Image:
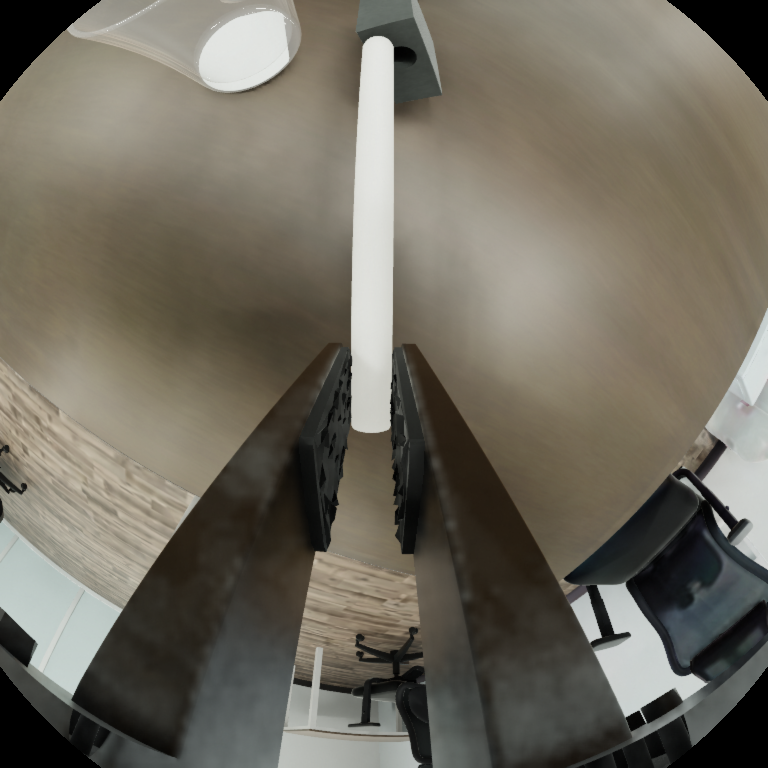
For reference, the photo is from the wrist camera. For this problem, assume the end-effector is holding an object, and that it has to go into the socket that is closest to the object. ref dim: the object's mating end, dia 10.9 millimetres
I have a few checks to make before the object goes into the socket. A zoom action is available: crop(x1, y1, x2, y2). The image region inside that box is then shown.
crop(300, 0, 430, 130)
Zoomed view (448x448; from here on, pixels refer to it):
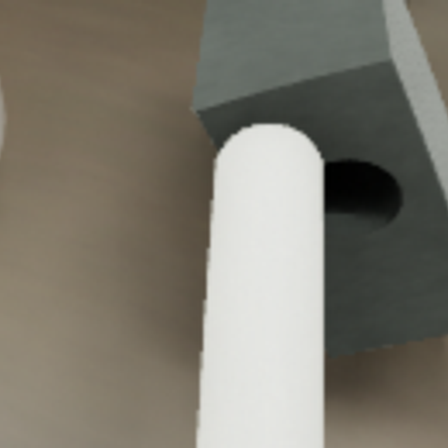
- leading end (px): (269, 149)
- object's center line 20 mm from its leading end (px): (265, 267)
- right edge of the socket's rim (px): (402, 200)
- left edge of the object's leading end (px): (222, 151)
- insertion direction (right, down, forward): [0.00, -1.00, 0.01]
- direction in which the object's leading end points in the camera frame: [0.01, -0.99, -0.17]
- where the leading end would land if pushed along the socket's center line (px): (269, 143)

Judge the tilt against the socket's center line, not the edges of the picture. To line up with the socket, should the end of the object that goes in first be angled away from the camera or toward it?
away

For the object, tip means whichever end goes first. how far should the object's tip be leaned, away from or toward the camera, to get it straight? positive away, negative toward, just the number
+10°

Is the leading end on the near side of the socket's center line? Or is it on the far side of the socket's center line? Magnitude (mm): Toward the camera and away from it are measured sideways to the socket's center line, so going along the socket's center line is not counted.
8.3 mm to the near side

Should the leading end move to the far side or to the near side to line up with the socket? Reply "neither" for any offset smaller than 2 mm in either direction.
far side

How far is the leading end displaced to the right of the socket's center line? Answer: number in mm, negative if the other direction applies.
-8.3

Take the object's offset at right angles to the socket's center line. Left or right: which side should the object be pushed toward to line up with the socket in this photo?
right
